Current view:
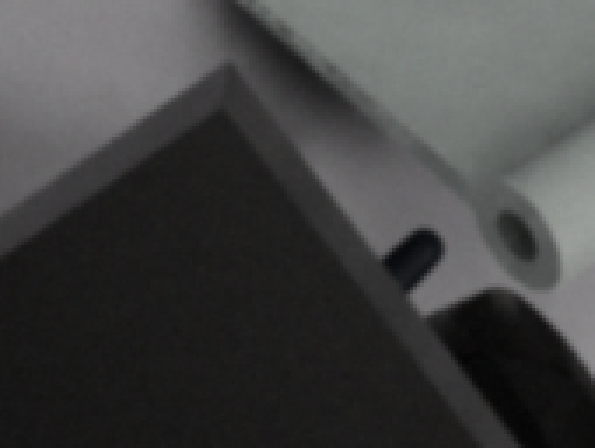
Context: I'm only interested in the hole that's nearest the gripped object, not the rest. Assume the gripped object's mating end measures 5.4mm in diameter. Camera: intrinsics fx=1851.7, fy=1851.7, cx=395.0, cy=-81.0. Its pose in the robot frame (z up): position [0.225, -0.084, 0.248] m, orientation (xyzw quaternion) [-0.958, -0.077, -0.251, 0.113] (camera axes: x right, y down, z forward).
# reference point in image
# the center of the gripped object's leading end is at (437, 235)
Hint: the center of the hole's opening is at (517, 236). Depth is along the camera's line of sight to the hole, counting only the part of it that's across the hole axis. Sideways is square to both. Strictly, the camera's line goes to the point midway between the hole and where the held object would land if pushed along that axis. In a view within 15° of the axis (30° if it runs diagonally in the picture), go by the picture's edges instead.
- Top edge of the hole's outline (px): (501, 211)
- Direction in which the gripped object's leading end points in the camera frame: [0.72, -0.64, 0.27]
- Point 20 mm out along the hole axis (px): (371, 333)
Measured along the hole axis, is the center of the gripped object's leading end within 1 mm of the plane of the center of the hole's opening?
No
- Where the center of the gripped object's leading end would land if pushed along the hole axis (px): (511, 187)
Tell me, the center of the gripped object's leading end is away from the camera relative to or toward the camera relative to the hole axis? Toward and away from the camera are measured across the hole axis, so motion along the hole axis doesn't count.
Toward
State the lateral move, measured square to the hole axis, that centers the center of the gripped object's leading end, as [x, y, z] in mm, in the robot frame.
[3.2, -4.5, -3.1]
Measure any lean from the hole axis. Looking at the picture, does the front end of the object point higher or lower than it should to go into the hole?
higher
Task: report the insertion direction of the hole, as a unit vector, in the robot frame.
[0.82, 0.58, 0.00]
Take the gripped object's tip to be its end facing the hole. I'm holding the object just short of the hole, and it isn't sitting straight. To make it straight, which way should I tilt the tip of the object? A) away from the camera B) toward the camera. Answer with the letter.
A
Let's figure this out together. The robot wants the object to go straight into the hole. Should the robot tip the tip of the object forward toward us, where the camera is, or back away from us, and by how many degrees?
Back away from us, 18 degrees.
